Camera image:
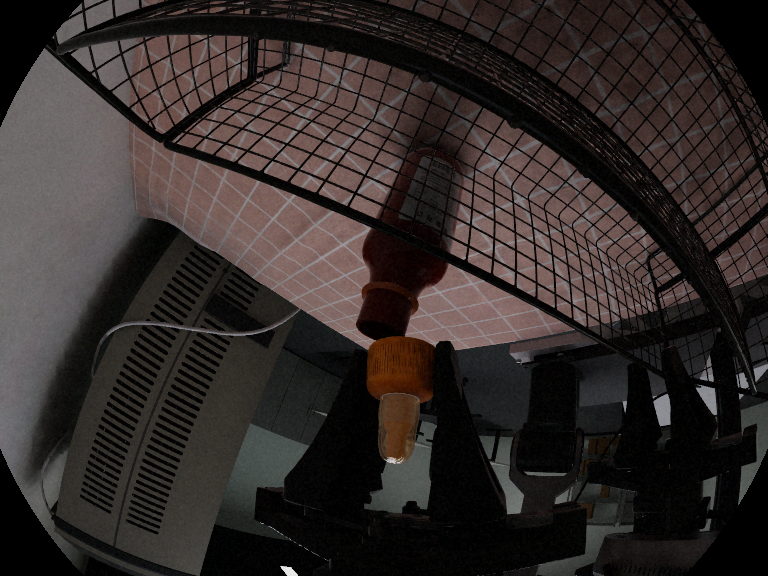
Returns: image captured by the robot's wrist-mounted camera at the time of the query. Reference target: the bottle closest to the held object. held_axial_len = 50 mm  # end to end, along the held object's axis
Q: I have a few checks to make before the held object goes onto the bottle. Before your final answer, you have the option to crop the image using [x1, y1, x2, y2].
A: [320, 270, 580, 530]
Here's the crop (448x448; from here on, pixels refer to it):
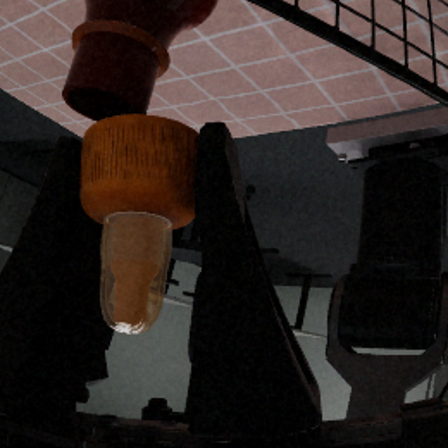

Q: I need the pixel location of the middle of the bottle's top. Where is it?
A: x=102, y=107

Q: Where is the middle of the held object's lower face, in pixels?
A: x=144, y=144

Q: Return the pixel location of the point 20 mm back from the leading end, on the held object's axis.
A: x=137, y=215

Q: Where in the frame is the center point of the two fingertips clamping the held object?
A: x=145, y=144

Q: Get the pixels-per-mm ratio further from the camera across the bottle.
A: 1.4

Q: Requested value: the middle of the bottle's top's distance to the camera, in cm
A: 13.9 cm

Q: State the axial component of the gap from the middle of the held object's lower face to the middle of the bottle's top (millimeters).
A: 8

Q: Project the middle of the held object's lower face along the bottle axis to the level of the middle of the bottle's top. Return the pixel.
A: x=151, y=116

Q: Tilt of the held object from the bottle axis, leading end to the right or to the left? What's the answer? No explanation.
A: Left

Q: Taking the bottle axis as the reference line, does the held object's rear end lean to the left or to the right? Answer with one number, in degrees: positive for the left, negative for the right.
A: -9.3

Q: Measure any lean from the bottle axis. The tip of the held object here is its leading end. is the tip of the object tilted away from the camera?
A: yes

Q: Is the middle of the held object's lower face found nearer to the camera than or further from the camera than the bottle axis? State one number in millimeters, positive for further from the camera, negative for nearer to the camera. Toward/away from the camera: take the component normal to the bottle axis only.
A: -4

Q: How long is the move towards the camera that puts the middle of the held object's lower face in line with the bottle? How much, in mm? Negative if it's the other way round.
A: -4

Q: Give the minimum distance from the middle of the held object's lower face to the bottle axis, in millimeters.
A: 14
